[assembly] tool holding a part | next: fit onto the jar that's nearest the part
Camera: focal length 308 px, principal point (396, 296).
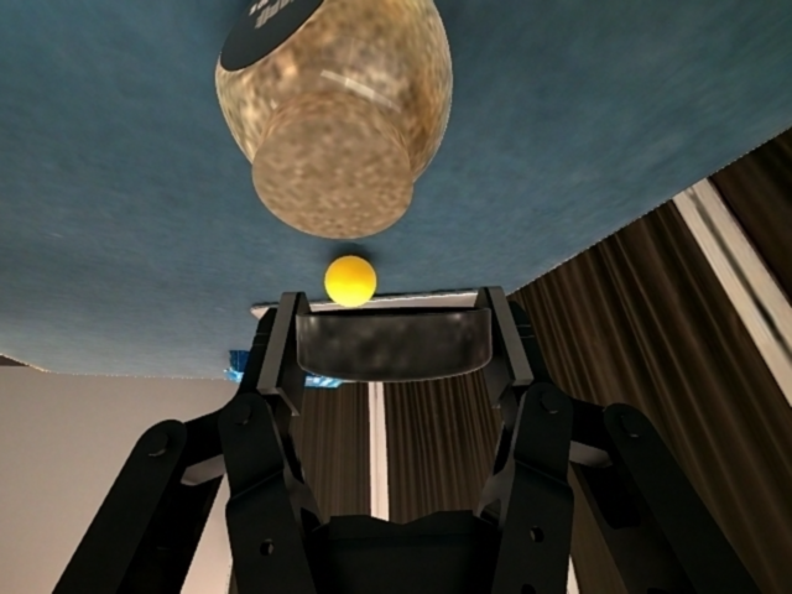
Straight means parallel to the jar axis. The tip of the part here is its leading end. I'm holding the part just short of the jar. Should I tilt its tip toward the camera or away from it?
Away from the camera.

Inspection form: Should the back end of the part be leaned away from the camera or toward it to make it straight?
The back end should be leaned 25° toward the camera.

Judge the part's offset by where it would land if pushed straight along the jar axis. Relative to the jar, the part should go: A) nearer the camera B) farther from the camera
A

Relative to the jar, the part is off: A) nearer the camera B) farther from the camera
B

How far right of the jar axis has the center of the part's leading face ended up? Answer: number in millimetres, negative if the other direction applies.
+20

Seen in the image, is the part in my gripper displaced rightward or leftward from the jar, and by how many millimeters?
Rightward, 20 mm
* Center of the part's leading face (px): (393, 310)
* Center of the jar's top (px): (336, 192)
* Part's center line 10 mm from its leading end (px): (394, 338)
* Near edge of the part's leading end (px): (406, 315)
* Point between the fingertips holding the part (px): (393, 306)
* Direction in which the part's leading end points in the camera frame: [-0.03, -1.00, 0.00]
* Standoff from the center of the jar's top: 38 mm
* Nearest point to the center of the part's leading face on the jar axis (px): (332, 290)
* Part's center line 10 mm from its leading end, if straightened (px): (395, 337)
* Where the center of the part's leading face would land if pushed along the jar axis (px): (389, 222)
